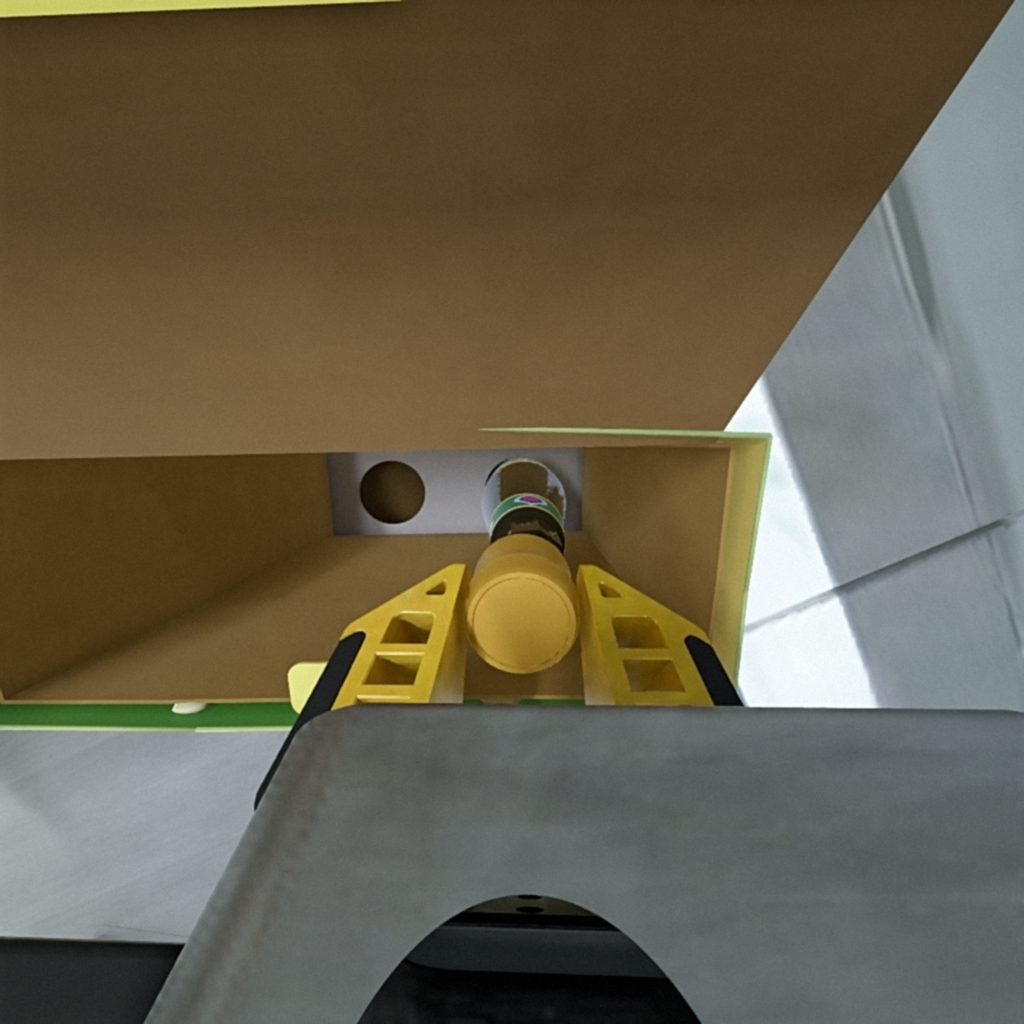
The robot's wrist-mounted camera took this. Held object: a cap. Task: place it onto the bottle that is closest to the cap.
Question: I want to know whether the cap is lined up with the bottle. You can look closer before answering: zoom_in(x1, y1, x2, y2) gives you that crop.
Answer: zoom_in(460, 540, 610, 690)
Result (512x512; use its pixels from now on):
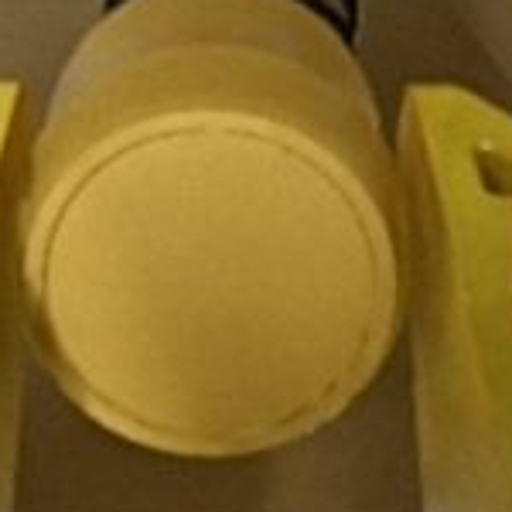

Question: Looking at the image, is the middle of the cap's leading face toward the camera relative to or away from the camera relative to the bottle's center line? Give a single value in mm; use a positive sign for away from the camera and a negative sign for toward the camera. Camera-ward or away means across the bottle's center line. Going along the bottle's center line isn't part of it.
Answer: 2

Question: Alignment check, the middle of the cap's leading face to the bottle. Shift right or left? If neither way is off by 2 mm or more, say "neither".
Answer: Right

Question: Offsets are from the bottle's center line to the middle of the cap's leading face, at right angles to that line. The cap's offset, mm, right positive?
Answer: -3 mm

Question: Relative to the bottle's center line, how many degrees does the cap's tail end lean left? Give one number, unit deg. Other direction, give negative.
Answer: 1
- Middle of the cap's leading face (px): (212, 135)
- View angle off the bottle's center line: 18°
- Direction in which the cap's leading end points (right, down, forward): [0.03, -0.19, 0.98]
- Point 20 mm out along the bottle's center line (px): (244, 147)
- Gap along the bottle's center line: 10 mm
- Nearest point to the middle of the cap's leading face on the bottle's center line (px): (241, 114)
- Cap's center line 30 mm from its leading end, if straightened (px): (217, 261)
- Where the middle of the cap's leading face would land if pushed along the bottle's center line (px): (211, 103)
